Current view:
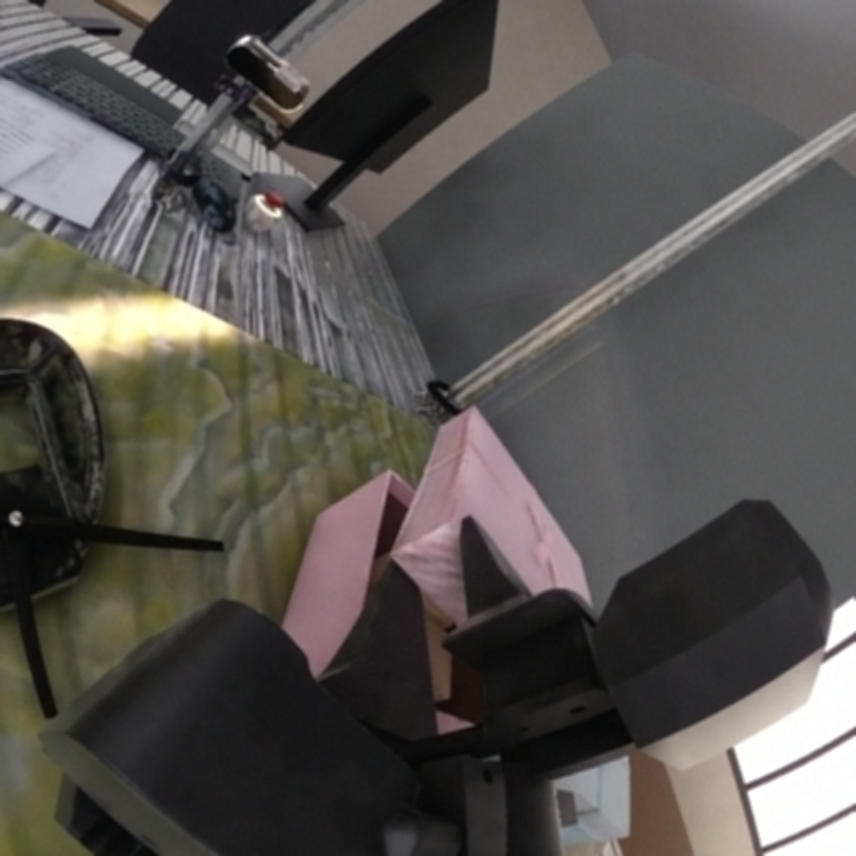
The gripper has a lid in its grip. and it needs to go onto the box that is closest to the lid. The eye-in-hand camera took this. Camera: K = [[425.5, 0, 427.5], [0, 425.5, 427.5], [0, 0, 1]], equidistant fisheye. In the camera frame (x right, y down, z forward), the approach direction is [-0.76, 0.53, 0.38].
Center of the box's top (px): [455, 610]
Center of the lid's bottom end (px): [500, 569]
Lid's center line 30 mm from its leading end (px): [544, 546]
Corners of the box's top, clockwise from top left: [389, 466], [511, 575], [523, 745], [346, 672]
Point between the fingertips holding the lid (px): [436, 546]
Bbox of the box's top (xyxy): [346, 466, 523, 745]
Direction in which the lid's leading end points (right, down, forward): [-0.79, 0.53, 0.30]
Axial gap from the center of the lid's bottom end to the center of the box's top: 39 mm
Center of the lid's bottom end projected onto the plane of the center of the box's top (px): [447, 593]
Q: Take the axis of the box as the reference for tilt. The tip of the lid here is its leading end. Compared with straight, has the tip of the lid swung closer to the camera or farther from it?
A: closer
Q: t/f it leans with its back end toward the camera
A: false
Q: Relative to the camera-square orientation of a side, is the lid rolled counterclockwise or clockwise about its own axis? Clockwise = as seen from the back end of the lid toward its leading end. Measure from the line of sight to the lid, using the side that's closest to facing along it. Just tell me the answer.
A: Counterclockwise
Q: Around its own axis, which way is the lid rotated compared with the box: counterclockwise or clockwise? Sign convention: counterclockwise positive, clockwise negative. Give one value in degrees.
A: -14
